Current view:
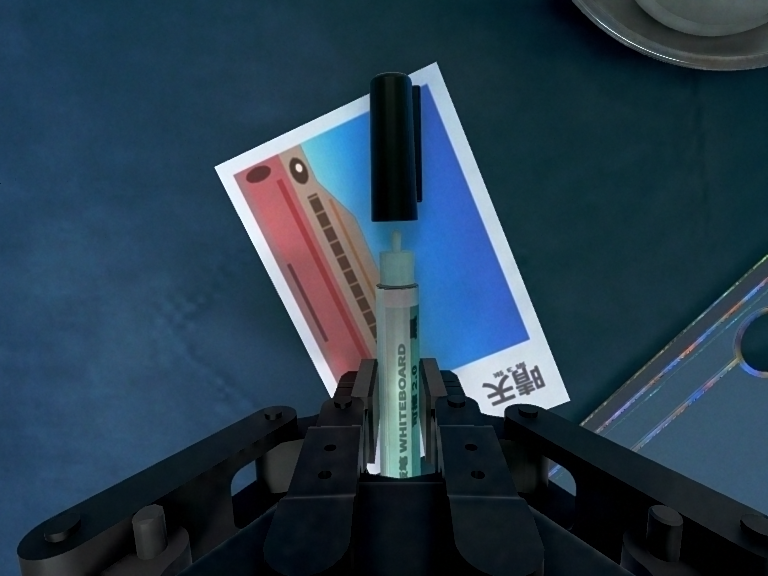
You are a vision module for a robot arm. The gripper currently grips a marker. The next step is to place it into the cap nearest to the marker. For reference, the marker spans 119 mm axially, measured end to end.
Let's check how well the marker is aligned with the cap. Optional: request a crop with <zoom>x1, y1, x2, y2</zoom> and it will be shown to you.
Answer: <zoom>300, 180, 470, 350</zoom>
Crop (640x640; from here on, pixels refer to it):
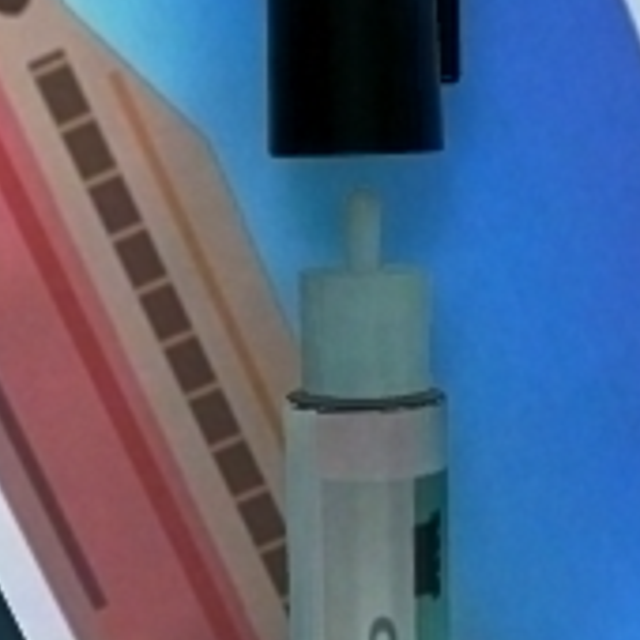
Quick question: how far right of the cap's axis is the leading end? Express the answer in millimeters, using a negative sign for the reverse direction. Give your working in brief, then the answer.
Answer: Leading end at (362, 186), cap at (356, 154)
Gap along the axis ≈ 3.1 mm
Pushed straight in, it lands at (361, 153)
Its miss has a component of 4.8 px right
Scale that way ≈ 10.7 px/mm
Offset = 4.8 / 10.7 = 0.4 mm
So: 0.4
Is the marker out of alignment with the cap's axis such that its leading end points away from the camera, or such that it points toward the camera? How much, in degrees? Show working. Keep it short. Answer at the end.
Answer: Leading end at (362, 186)
30 mm back along its center line: (367, 496)
If it were straight, that would be at (371, 496)
The difference has a component of 0.1 px toward the camera
At about 2.44 px/mm, that's 0.1 / 2.44 = 0.0 mm
Its back end leans asin(0.0 / 30) = 0° that way
So: 0°
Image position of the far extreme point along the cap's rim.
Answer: (356, 153)
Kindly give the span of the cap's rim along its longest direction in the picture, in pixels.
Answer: 149 px
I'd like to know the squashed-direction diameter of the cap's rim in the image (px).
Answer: 4 px
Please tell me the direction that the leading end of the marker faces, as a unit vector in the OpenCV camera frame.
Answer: [-0.02, -0.98, -0.18]
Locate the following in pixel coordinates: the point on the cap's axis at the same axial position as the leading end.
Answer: (357, 187)
